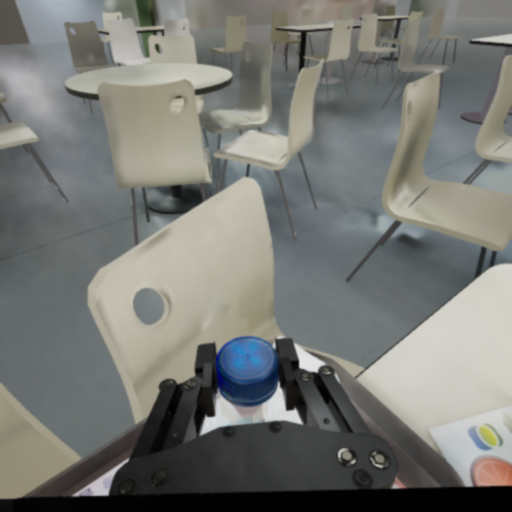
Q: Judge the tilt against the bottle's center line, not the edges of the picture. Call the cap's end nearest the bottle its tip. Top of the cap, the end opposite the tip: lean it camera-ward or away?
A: Camera-ward
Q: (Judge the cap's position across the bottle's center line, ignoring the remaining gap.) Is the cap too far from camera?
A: Yes
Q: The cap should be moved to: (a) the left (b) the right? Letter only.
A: a
